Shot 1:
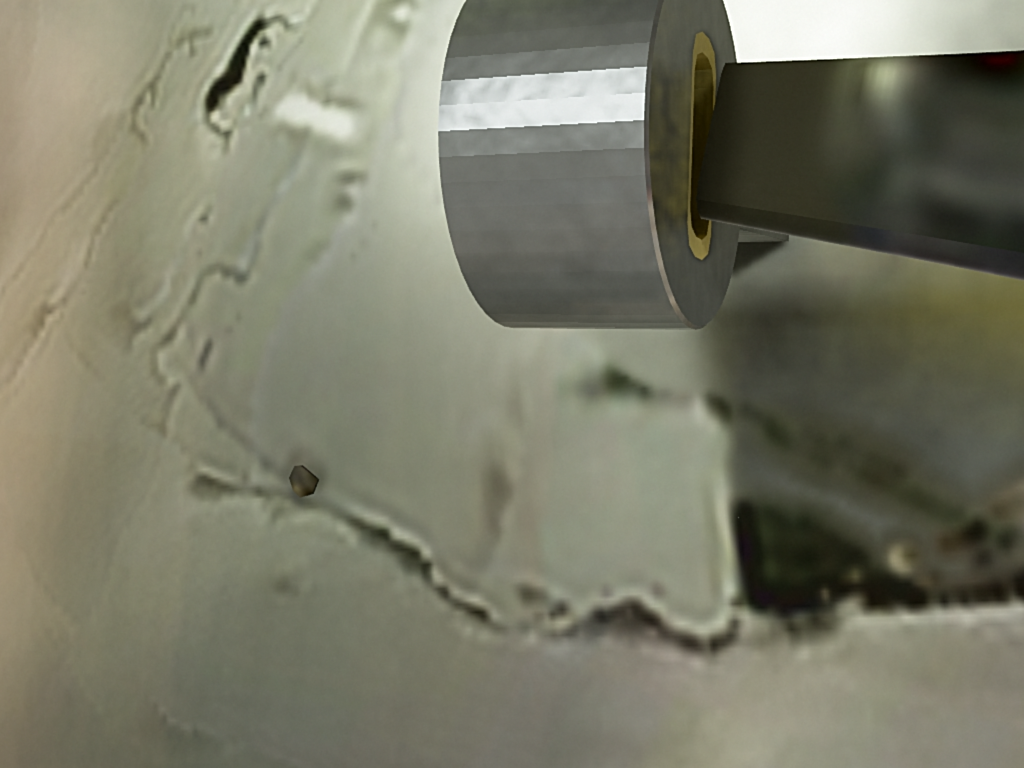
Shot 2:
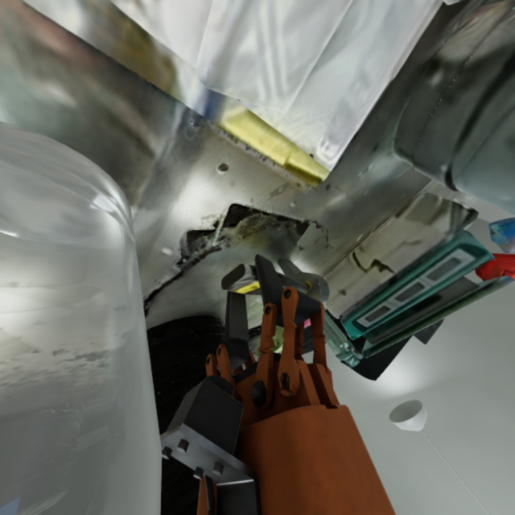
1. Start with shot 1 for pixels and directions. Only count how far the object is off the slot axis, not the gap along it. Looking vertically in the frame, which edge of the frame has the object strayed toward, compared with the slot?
The top edge
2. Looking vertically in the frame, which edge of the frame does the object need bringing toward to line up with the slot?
The bottom edge
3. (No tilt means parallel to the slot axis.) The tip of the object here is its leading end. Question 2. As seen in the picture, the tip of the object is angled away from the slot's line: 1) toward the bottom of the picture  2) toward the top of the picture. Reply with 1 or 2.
2
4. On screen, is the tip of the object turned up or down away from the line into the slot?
up
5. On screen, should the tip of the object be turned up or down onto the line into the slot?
down
